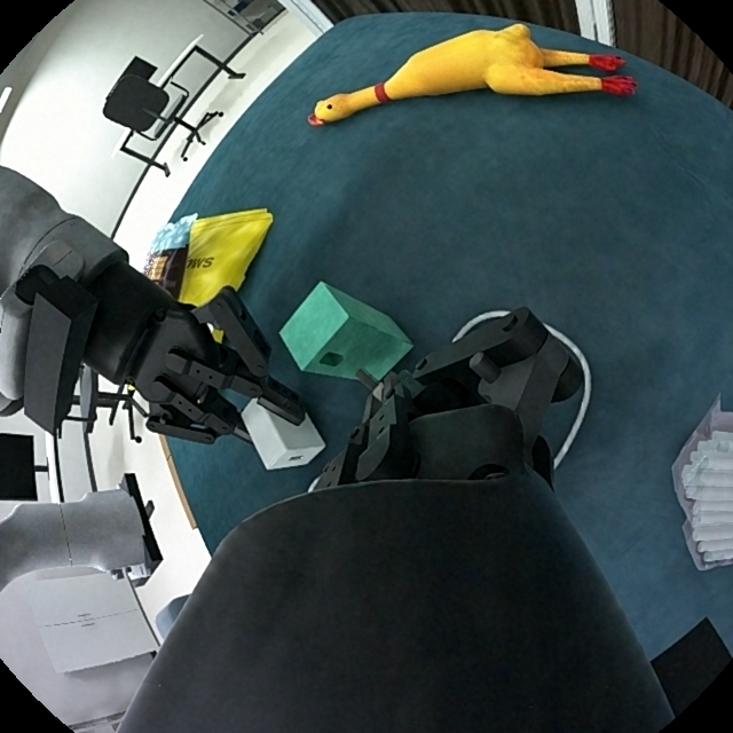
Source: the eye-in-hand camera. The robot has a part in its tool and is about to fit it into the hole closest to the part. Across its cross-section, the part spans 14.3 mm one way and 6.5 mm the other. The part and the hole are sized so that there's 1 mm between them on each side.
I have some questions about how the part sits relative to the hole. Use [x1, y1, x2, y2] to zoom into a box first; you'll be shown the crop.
[280, 310, 400, 430]
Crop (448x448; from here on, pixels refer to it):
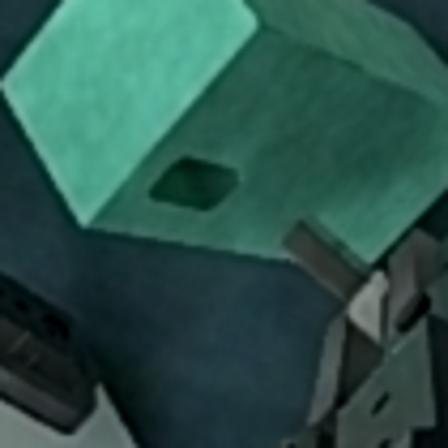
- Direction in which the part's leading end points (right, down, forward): [-0.76, -0.65, 0.06]
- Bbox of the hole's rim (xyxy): [141, 154, 249, 212]
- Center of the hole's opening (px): x=196, y=184
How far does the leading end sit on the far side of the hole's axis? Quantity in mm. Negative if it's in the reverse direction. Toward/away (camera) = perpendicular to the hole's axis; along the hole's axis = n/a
-1
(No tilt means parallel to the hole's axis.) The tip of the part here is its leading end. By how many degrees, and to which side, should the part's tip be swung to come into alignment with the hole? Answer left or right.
14 degrees, right
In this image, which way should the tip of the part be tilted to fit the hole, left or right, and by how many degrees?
Right, 14 degrees
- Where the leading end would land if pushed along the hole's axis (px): x=239, y=151
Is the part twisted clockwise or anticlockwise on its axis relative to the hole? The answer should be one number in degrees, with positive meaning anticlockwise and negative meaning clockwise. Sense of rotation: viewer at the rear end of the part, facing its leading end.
-10
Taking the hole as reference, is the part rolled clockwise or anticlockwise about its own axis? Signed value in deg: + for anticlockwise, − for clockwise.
-10
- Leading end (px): x=295, y=229
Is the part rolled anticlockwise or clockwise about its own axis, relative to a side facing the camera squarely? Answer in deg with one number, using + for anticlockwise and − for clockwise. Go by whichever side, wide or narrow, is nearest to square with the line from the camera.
+8
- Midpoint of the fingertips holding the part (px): x=429, y=334
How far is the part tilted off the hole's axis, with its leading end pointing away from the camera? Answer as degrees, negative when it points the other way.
-22
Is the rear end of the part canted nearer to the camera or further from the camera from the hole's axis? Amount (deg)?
Further, 22°
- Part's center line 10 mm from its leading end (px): x=351, y=278
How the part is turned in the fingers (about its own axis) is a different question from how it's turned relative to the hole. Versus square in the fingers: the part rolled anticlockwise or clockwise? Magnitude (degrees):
Clockwise, 8°
